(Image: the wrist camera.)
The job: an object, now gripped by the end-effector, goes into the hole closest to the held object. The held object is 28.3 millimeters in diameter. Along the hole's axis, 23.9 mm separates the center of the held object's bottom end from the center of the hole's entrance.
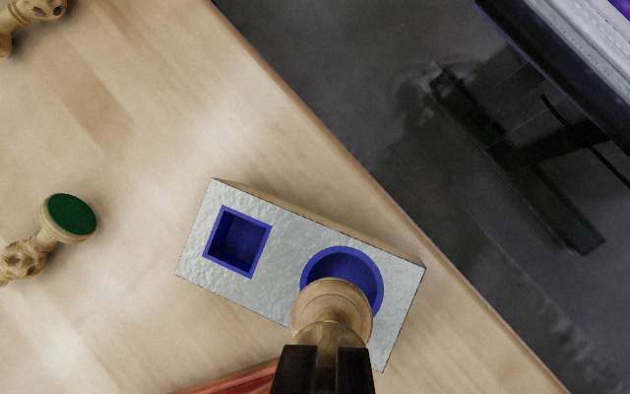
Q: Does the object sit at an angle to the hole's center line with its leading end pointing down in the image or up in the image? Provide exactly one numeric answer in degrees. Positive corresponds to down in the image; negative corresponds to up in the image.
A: -2

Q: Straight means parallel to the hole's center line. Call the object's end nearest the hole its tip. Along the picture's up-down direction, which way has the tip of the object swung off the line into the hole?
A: Upward

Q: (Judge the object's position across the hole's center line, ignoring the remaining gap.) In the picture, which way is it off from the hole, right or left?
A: left

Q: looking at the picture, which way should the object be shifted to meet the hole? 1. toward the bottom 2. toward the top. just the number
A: 2

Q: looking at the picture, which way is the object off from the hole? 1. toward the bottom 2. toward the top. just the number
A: 1

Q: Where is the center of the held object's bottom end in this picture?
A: (331, 316)

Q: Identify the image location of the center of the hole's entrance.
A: (341, 288)

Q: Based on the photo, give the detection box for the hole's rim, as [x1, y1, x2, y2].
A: [306, 252, 377, 324]

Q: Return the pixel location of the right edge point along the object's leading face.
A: (371, 316)

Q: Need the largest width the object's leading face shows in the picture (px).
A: 81 px

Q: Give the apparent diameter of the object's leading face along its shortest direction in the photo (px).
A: 79 px

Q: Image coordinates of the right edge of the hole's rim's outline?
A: (377, 289)

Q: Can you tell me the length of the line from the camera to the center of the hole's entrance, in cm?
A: 17.5 cm

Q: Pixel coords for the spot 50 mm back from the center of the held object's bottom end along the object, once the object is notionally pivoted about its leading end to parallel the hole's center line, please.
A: (303, 370)

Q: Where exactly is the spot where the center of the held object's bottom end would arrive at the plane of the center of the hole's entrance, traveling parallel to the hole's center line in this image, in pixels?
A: (339, 301)

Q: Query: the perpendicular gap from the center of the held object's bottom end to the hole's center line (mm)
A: 5.5 mm
